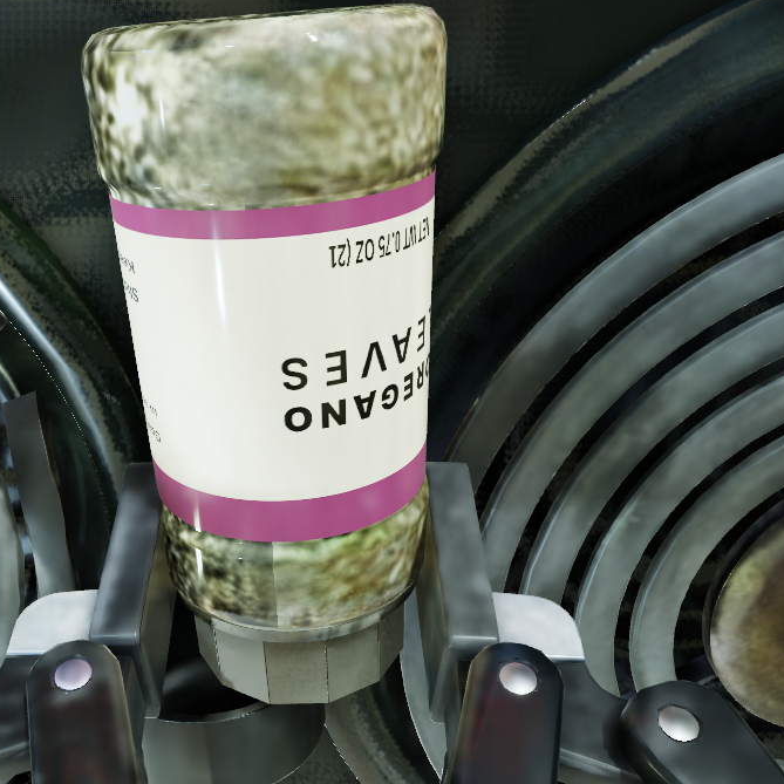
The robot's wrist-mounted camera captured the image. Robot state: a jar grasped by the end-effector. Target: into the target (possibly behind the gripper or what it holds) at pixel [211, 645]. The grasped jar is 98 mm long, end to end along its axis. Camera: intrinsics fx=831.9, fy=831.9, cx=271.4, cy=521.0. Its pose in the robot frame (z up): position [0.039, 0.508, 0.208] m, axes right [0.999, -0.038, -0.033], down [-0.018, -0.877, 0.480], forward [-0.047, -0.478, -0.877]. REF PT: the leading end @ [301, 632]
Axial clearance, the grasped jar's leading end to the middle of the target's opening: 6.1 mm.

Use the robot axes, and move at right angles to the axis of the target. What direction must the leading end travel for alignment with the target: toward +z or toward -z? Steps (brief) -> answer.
Move to the right ≈ -17.3 mm, along [0.99, 0.03, -0.11]
Move away from the viewer ≈ 7.2 mm, along [-0.11, -0.01, -0.99]
z: -17.3 × -0.11 + 7.2 × -0.99 = -5.2 mm
So: -z
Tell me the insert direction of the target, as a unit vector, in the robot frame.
[0.03, -1.00, 0.00]
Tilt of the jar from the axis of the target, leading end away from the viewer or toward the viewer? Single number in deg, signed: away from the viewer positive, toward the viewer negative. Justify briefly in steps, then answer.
Leading end at [301, 632]
50 mm back along its center line: [284, 381]
If it were straight, that would be at [283, 374]
The difference has a component of 7.0 px toward the viewer
At about 2.11 px/mm, that's 7.0 / 2.11 = 3.3 mm
Its tail end leans asin(3.3 / 50) = 4° that way, so its leading end points away from the viewer
So: 4
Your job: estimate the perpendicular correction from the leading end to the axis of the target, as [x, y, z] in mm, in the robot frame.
[-18.0, -0.6, -5.3]
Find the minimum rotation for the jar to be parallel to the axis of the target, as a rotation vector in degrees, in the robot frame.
[-4, 0, 0]
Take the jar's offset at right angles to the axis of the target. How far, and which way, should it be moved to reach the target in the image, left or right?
17.3 mm left
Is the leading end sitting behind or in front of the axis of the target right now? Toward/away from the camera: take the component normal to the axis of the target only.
In front
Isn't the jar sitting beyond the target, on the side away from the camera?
No
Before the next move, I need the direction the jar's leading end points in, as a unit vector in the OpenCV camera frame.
[0.07, 0.84, 0.53]
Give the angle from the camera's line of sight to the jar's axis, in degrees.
50°
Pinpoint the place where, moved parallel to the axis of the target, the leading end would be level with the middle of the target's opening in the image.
[303, 658]
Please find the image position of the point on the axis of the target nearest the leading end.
[208, 620]
